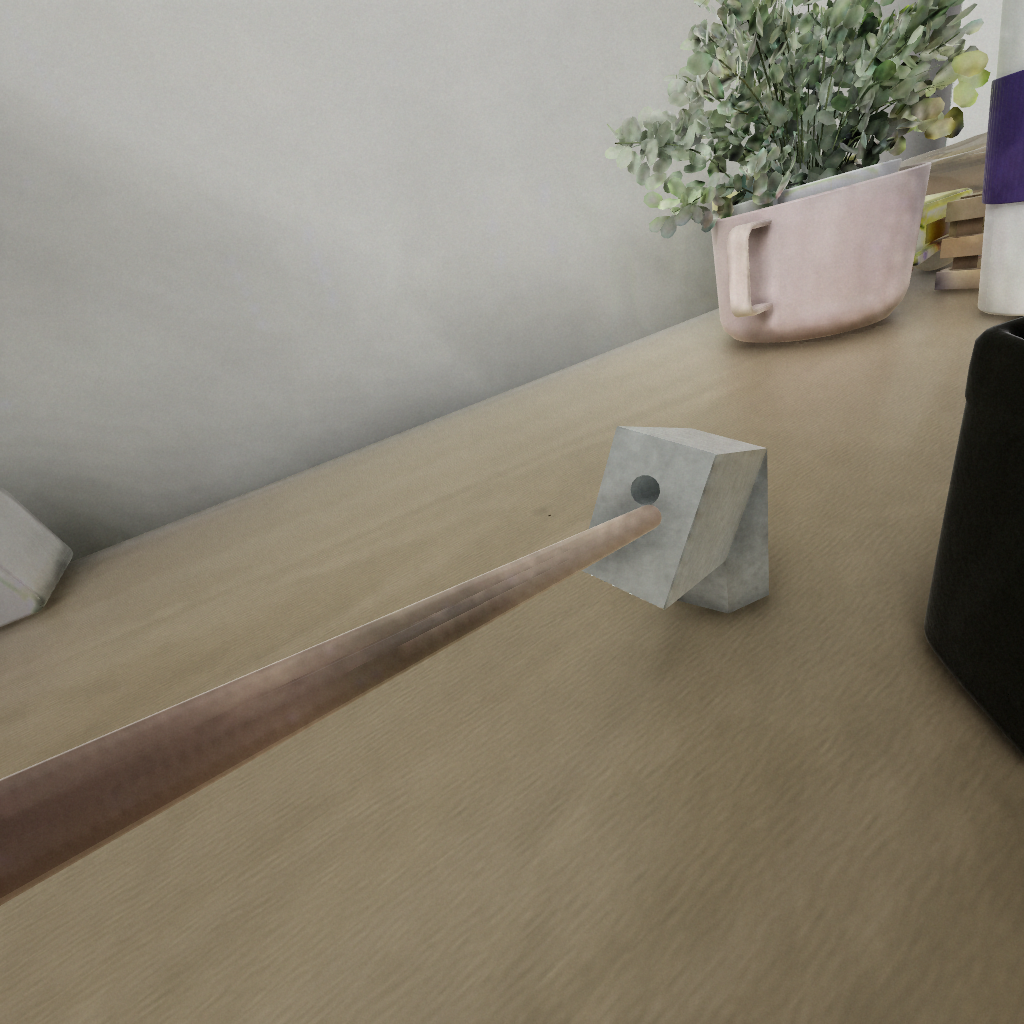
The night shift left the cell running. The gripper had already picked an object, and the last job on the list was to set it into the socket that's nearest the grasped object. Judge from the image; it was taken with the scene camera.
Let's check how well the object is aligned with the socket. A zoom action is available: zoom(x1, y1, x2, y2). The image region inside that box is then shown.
zoom(570, 450, 740, 620)
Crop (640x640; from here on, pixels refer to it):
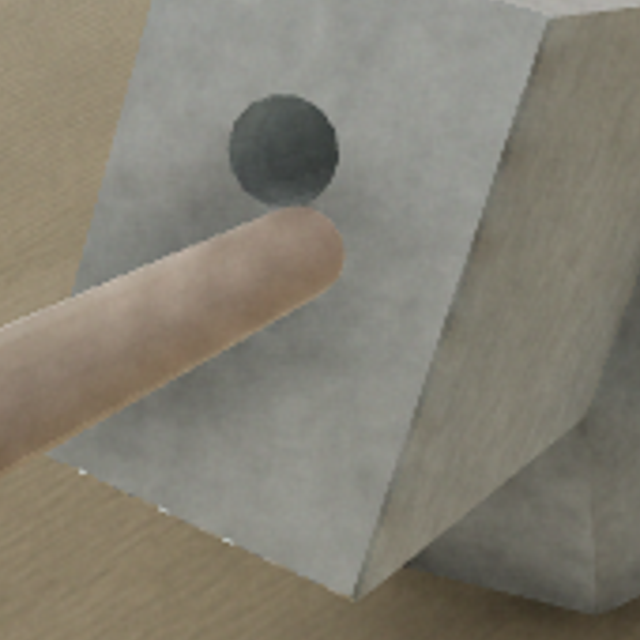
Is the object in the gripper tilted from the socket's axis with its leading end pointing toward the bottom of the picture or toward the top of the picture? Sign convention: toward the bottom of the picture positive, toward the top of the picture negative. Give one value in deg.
-3
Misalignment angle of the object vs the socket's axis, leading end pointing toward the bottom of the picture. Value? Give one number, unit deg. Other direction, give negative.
-3
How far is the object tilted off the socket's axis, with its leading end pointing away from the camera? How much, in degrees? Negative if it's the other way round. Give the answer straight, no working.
-3
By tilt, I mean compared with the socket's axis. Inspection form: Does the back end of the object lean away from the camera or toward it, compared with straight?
The back end leans 3° away from the camera.
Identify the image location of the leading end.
[307, 247]
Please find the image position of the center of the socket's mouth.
[282, 151]
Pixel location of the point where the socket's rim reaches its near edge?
[336, 134]
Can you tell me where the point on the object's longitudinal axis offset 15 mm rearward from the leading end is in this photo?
[143, 329]
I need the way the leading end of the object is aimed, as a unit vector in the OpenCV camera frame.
[0.61, -0.19, 0.77]
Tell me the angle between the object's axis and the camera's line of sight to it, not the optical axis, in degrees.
26 degrees
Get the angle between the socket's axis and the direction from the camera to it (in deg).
22 degrees
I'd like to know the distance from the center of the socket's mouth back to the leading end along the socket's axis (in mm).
8.4 mm
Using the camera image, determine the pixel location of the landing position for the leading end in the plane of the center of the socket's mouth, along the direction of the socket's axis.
[373, 224]
